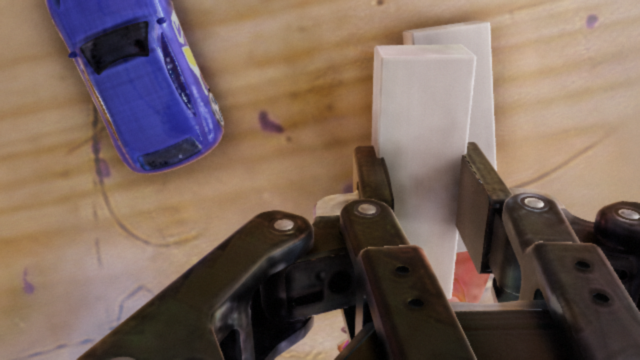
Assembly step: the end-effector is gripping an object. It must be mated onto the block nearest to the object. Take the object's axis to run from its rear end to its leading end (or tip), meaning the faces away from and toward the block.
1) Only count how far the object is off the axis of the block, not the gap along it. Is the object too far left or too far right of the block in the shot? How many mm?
Left, 18.4 mm
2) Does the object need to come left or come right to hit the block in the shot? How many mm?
Right, 18.4 mm
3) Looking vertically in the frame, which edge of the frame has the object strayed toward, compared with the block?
The bottom edge
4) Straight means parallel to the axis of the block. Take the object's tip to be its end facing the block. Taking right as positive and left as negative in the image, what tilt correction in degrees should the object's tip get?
-2°
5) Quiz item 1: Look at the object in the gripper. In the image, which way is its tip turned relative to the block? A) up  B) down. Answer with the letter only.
A
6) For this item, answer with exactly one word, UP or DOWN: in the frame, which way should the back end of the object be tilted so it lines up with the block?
UP
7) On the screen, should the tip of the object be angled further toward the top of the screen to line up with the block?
No
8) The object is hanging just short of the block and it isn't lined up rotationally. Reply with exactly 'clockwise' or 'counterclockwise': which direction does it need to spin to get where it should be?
counterclockwise
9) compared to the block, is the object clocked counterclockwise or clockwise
clockwise
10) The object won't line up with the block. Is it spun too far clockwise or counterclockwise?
It's spun 7° too far clockwise.
